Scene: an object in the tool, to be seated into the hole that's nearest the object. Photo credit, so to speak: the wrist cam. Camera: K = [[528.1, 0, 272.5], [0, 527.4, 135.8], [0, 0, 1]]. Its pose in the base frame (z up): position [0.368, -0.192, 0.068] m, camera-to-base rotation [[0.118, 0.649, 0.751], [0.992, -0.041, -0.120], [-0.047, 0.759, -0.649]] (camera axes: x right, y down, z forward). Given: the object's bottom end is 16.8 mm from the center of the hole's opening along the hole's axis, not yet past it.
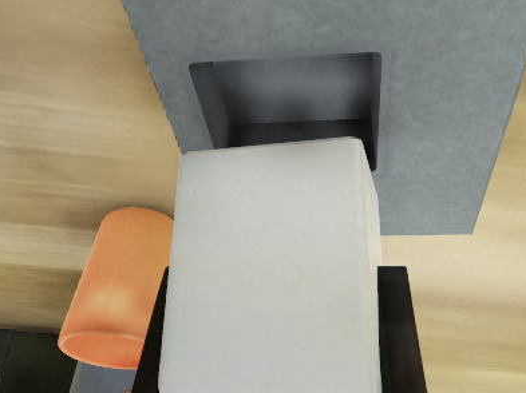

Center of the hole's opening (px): [291, 123]
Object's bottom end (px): [287, 175]
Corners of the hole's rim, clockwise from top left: [186, 63], [382, 51], [376, 171], [223, 176]
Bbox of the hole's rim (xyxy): [186, 51, 382, 176]
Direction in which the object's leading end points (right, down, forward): [0.01, -0.91, 0.42]
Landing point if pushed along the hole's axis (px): [289, 116]
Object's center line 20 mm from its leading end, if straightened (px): [284, 261]
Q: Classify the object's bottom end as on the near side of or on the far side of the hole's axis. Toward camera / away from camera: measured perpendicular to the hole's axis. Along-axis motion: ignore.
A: Near side
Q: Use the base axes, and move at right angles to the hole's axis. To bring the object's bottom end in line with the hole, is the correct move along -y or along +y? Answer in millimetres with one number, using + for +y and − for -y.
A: 0
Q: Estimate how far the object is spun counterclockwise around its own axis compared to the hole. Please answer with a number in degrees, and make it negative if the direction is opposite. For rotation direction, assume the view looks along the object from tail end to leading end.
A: +8
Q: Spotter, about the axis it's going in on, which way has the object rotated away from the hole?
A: Counterclockwise
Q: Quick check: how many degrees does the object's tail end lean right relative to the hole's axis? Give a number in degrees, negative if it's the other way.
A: +2
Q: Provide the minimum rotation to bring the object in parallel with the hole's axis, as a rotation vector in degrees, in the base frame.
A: [0, -16, 0]
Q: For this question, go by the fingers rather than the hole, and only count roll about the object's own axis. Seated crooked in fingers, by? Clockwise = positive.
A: -8°
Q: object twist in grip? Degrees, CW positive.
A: -8°
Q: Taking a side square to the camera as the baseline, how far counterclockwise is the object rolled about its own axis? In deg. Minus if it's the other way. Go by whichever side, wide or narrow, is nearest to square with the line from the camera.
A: +14
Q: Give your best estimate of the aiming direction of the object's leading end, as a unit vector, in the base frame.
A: [-0.27, 0.00, -0.96]
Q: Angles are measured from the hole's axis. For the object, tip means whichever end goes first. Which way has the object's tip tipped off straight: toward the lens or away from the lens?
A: Toward the lens, by 16°.
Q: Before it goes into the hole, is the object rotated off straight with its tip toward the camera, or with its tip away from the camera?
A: It's rotated with its tip toward the camera.
